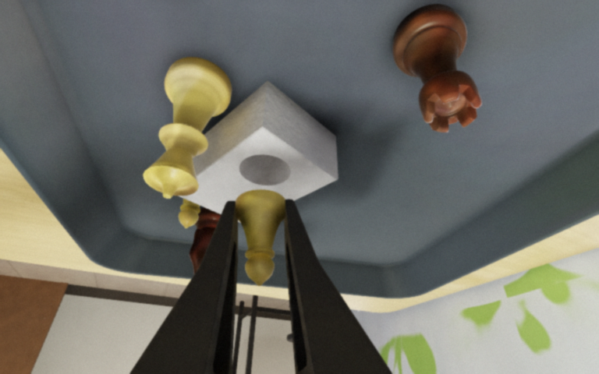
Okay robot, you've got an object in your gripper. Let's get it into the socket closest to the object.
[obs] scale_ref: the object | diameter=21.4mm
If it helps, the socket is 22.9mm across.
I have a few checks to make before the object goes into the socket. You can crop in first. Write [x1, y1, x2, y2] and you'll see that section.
[150, 130, 370, 350]
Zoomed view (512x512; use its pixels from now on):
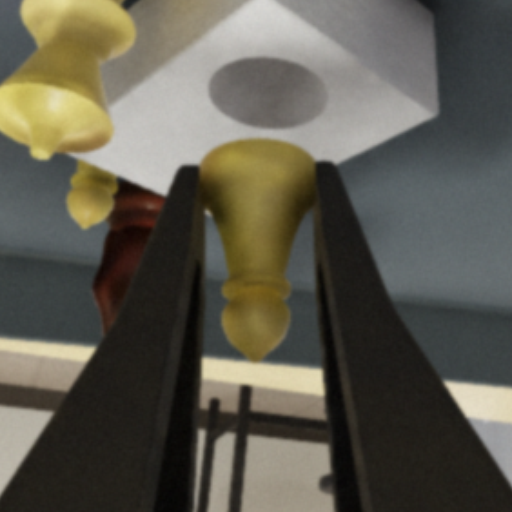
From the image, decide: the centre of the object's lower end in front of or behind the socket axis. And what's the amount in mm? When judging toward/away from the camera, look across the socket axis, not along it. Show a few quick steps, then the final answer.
Leading end at [259, 169], socket at [268, 95]
Gap along the axis ≈ 16.6 mm
Pushed straight in, it lands at [266, 94]
Its miss has a component of 0.4 px toward the viewer
Scale that way ≈ 3.1 px/mm
Offset = 0.4 / 3.1 = 0.1 mm
=> in front, 0.1 mm
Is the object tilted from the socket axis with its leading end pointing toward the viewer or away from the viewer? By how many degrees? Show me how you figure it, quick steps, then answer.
If it were straight, the object would be seen about 59° from end-on
It's seen about 59° from end-on
Its tail end leans 59 - 59 = 0°
=> 0°
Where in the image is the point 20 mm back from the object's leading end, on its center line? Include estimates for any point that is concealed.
[257, 274]
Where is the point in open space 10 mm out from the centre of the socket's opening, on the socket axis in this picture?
[264, 139]
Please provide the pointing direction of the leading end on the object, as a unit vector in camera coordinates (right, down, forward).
[-0.05, -0.83, 0.56]
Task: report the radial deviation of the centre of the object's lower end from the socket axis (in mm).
0.4 mm
